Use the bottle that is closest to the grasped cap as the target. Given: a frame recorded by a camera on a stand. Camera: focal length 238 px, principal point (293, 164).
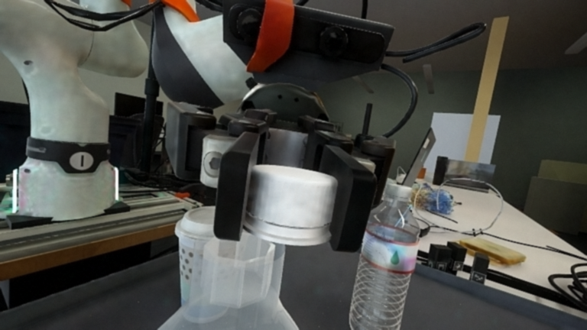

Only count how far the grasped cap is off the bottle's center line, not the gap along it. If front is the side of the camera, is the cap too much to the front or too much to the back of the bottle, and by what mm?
Too much to the front, 3.7 mm.
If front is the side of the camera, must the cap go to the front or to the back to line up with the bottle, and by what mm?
To the back, 3.7 mm.
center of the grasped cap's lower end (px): (286, 226)
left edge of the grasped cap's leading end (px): (239, 220)
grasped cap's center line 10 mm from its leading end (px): (291, 193)
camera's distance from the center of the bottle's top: 8.0 cm
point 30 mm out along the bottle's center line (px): (252, 149)
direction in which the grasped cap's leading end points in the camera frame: [-0.15, 0.98, 0.09]
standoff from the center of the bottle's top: 8.9 mm
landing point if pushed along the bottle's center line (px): (282, 254)
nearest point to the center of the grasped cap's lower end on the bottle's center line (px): (244, 217)
